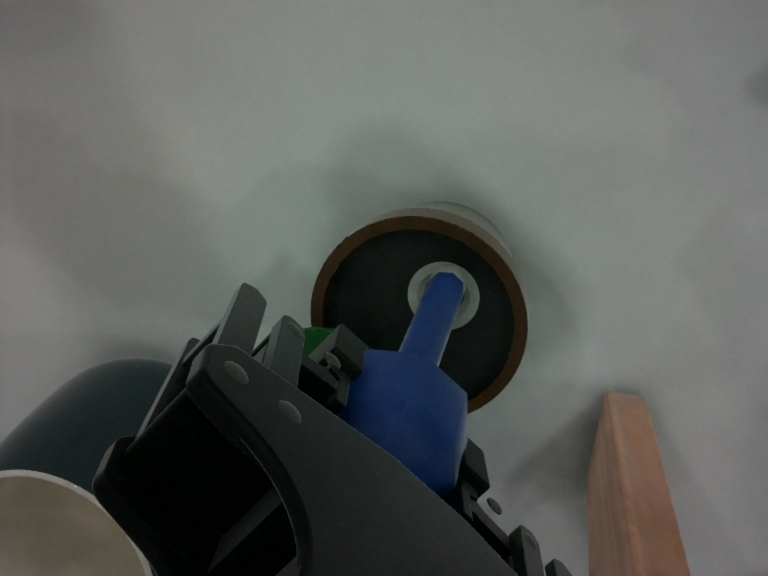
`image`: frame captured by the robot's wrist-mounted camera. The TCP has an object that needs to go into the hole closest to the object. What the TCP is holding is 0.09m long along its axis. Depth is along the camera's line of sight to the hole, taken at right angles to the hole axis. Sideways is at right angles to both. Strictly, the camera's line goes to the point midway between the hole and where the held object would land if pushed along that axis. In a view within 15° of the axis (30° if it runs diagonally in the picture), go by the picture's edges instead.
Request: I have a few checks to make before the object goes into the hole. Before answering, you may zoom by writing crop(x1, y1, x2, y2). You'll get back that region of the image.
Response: crop(380, 170, 530, 320)
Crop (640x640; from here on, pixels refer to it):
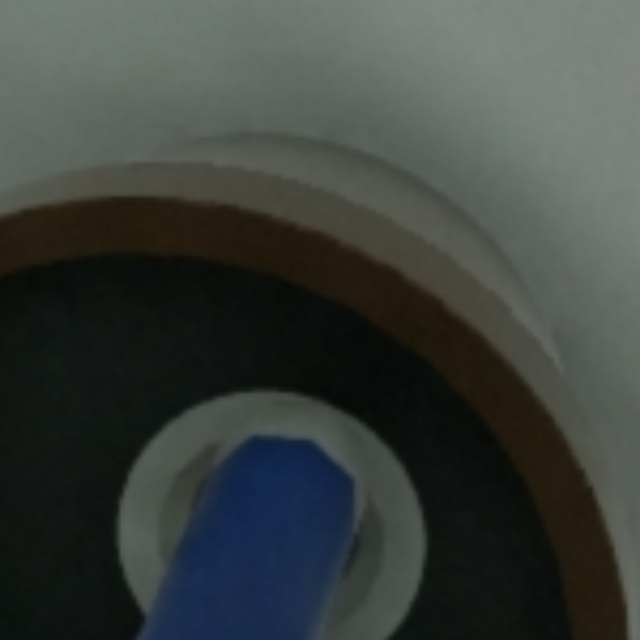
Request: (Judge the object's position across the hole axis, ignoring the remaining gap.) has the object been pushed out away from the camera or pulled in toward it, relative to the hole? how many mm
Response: pulled in toward the camera, 7.3 mm
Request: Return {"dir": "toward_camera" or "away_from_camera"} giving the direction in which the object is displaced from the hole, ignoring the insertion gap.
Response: {"dir": "toward_camera"}
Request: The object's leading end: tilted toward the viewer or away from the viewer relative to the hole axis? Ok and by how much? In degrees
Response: 11 degrees toward
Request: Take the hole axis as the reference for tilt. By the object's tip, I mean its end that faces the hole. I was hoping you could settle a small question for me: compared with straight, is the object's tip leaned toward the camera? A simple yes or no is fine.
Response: Yes
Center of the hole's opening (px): [269, 539]
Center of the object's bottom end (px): [301, 453]
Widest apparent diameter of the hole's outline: 213 px
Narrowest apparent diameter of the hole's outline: 197 px
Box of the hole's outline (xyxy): [166, 439, 375, 638]
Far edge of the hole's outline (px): [230, 630]
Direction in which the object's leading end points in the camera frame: [0.25, -0.48, 0.84]
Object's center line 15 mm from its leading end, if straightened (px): [271, 522]
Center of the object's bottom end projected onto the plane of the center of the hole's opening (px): [304, 448]
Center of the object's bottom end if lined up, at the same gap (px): [267, 545]
